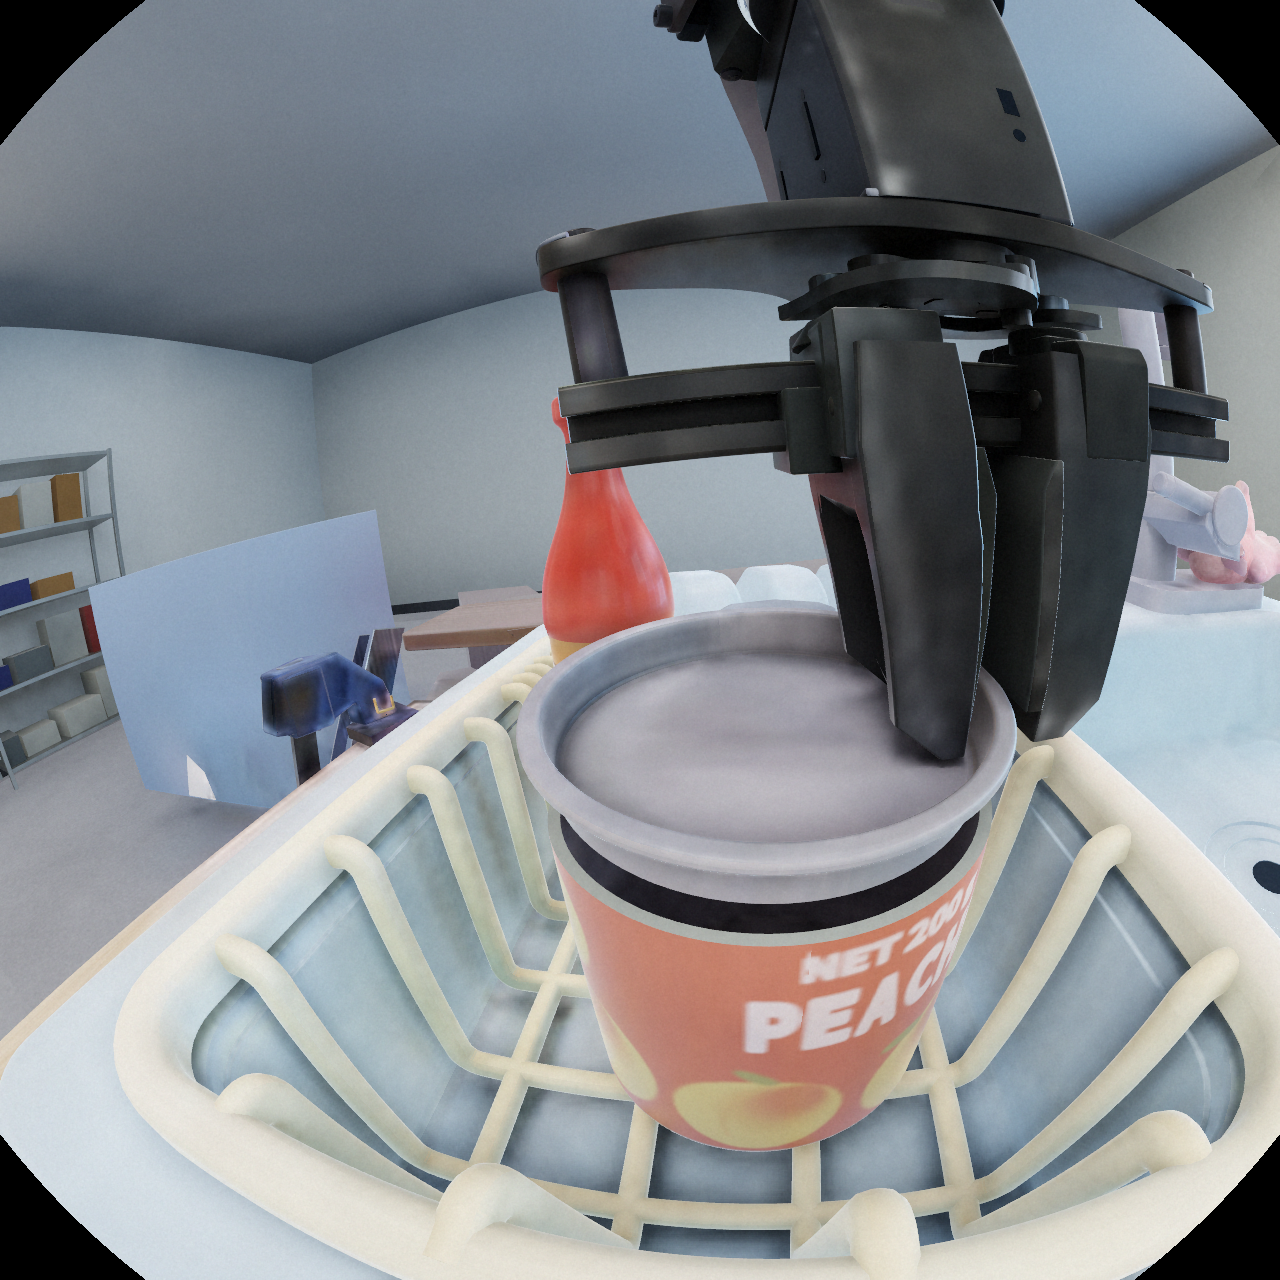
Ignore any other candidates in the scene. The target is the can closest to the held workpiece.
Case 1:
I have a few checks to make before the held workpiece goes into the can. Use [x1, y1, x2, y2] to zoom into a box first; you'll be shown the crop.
[430, 480, 1140, 1190]
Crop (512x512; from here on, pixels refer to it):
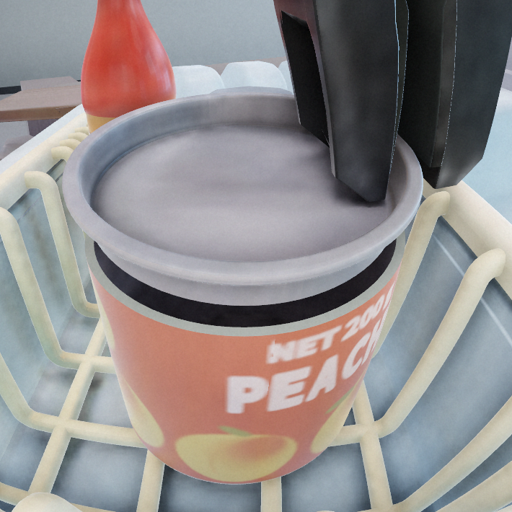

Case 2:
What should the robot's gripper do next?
Tilt the held workpiece's top 6° away from the viewer, pivoting on its leading end. Then push it straight in.

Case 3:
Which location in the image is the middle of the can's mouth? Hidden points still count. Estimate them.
(245, 219)

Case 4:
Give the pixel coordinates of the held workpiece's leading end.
(242, 189)

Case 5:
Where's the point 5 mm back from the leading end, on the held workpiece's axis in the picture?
(242, 166)

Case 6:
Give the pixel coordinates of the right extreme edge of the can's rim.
(389, 211)

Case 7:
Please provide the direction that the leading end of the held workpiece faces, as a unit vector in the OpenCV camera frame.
[0.09, 0.93, 0.36]

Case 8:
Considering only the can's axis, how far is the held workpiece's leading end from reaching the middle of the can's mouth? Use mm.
6.9 mm

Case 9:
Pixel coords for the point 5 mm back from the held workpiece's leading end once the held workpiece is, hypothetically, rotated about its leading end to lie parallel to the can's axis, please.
(241, 165)

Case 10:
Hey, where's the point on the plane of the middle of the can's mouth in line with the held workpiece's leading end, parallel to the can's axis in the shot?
(242, 220)

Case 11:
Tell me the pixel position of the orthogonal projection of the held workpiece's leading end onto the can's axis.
(244, 189)
